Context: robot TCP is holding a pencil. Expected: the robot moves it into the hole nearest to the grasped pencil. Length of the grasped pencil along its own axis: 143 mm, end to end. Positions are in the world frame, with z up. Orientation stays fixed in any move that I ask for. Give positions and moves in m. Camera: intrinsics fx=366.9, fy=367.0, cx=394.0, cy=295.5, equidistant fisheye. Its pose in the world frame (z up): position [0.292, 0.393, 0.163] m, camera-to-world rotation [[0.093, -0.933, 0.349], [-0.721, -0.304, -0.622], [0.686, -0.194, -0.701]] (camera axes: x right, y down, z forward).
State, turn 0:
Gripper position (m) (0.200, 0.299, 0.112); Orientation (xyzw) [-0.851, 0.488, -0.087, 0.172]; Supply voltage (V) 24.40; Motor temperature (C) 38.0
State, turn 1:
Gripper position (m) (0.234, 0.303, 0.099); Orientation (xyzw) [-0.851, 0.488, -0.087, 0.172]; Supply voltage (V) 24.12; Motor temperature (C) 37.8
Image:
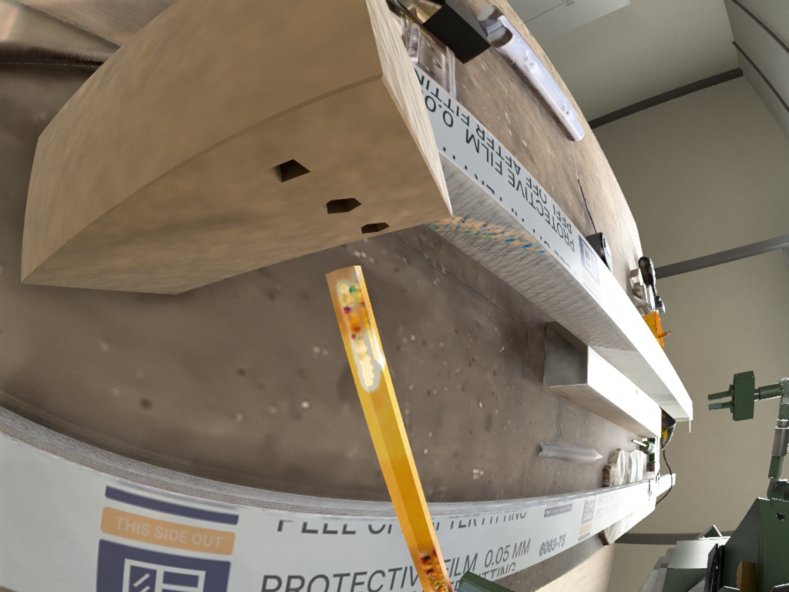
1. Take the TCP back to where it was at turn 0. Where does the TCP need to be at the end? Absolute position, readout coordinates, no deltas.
(0.200, 0.299, 0.112)
